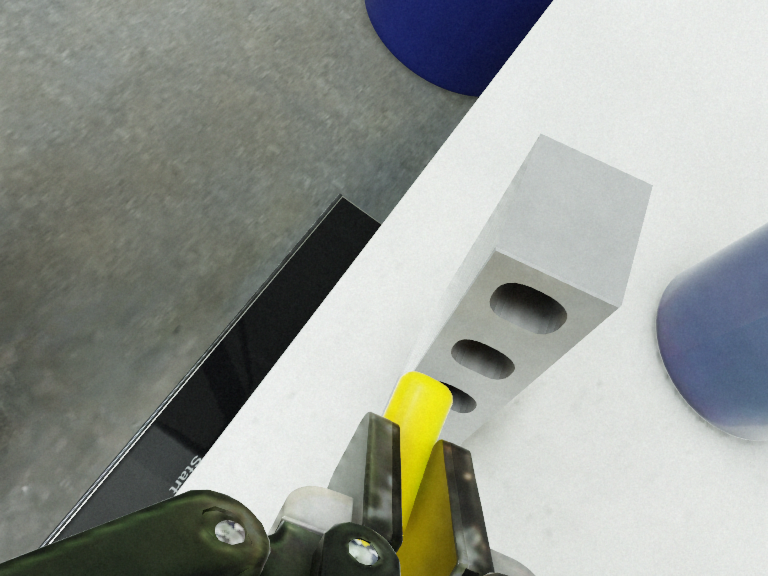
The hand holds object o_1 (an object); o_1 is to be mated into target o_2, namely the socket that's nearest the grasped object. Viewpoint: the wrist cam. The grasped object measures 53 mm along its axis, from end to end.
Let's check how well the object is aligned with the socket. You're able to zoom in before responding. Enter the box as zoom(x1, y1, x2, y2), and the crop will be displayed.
zoom(320, 280, 580, 540)
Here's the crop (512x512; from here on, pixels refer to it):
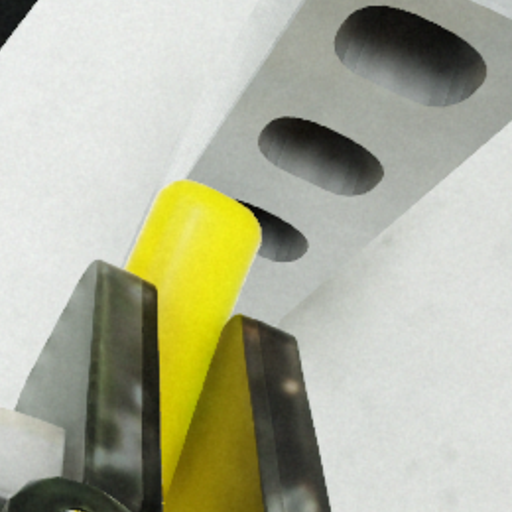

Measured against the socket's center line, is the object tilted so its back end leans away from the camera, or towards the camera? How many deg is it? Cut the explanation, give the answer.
10 degrees away

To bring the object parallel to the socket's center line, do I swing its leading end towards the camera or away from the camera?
Away

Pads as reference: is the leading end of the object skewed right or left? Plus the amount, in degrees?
2 degrees right

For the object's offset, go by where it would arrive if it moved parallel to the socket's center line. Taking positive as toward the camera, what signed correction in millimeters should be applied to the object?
-2.8 mm

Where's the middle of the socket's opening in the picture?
x=318, y=157

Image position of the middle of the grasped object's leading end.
x=216, y=197

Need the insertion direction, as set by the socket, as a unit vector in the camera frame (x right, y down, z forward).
[0.38, -0.79, 0.49]

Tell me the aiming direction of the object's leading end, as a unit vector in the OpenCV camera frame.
[0.39, -0.86, 0.33]

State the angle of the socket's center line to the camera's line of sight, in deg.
63

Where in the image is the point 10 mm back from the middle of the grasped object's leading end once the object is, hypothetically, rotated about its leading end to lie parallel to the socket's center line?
x=184, y=277
